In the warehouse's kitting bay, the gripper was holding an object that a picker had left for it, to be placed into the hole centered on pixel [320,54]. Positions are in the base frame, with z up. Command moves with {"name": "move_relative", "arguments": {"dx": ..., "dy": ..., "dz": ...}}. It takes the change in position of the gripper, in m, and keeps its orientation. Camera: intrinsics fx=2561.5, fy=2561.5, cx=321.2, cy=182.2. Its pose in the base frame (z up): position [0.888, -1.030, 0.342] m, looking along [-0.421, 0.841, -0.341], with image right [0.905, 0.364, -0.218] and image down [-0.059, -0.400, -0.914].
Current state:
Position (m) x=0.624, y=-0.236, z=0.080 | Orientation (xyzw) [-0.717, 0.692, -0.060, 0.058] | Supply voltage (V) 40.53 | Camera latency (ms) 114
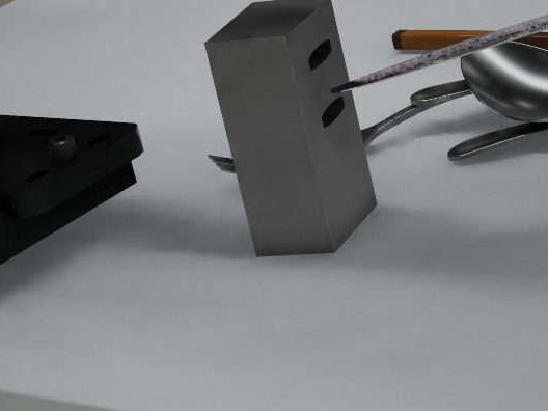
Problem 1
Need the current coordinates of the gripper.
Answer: x=0.624, y=-0.236, z=0.080
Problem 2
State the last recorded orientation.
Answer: [-0.717, 0.692, -0.060, 0.058]
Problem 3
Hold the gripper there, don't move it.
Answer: {"name": "move_relative", "arguments": {"dx": 0.000, "dy": 0.000, "dz": 0.000}}
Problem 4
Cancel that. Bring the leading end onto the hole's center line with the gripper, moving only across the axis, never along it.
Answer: {"name": "move_relative", "arguments": {"dx": 0.000, "dy": 0.010, "dz": 0.011}}
